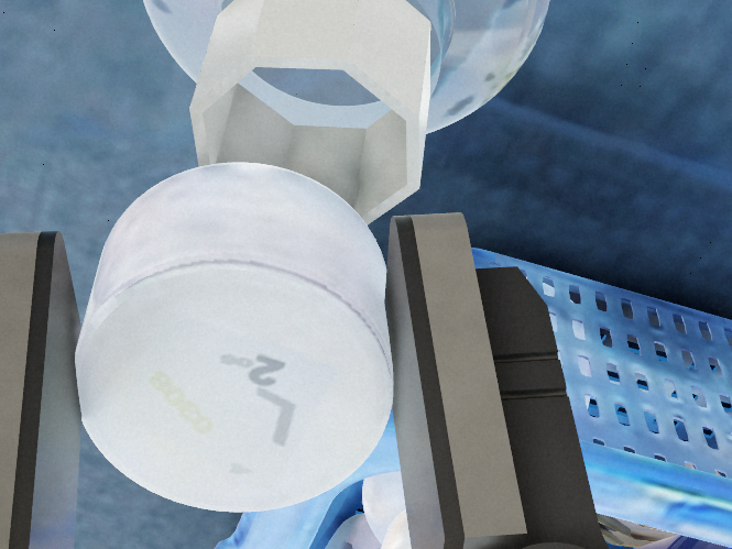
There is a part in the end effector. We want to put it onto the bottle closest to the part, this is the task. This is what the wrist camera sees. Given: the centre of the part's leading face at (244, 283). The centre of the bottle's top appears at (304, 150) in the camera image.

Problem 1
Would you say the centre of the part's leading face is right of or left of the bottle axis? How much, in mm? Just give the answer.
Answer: Left, 3.5 mm

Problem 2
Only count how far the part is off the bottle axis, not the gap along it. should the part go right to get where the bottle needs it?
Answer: yes

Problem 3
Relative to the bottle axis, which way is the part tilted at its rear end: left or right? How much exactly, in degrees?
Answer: Right, 4°

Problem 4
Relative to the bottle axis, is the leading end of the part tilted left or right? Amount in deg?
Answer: Left, 4°

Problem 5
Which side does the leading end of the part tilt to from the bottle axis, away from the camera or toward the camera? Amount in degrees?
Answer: Away, 14°

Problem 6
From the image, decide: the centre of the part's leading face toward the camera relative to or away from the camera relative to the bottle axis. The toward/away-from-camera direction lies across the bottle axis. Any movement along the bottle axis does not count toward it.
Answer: Away

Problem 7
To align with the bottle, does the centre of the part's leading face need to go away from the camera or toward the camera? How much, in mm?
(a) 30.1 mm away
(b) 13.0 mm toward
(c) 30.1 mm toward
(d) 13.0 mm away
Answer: b
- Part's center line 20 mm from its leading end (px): (233, 390)
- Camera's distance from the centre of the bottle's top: 15.6 cm
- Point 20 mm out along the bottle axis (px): (279, 275)
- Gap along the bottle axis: 10.1 mm
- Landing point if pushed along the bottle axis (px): (257, 223)
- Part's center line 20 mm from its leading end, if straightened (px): (214, 420)
